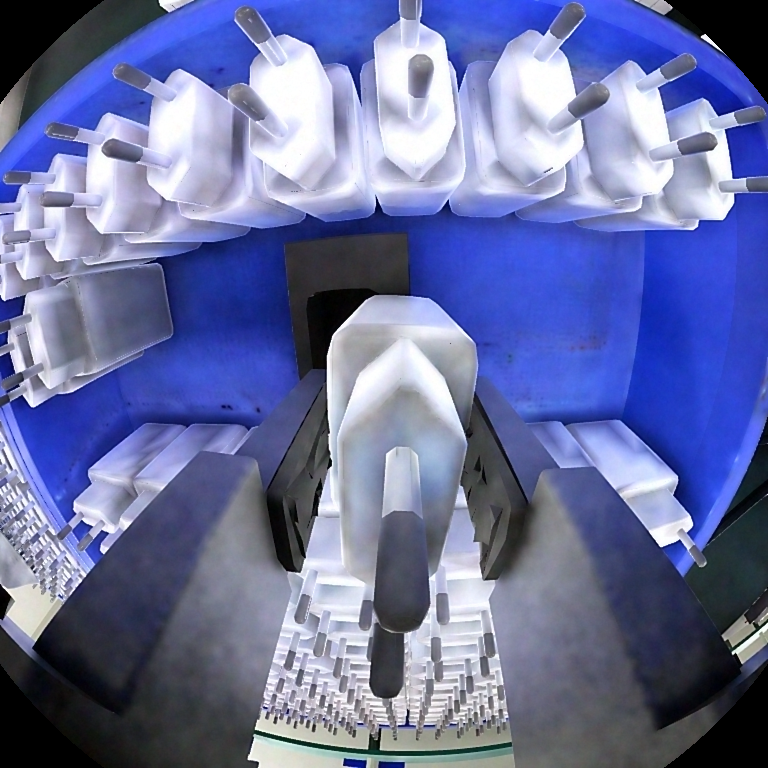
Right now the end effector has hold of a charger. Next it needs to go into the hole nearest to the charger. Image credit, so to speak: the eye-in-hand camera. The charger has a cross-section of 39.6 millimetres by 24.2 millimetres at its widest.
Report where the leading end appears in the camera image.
(398, 356)
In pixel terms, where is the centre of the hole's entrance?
(346, 349)
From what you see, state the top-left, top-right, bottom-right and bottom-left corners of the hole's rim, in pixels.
(304, 292), (381, 286), (387, 404), (318, 405)
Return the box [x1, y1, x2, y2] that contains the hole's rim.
[304, 286, 387, 405]
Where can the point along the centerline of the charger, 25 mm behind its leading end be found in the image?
(398, 382)
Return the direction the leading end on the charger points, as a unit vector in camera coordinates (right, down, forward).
[0.04, -0.35, 0.94]
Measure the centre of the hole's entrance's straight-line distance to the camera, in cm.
10.9 cm
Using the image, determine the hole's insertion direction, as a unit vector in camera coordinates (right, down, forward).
[0.06, -0.37, 0.93]
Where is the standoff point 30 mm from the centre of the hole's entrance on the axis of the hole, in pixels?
(326, 382)
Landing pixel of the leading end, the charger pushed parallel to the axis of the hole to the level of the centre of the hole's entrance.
(398, 355)
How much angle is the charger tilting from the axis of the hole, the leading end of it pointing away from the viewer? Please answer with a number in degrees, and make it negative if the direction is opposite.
1
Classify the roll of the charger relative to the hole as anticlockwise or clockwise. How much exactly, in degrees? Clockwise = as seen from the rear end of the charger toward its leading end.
Clockwise, 6°
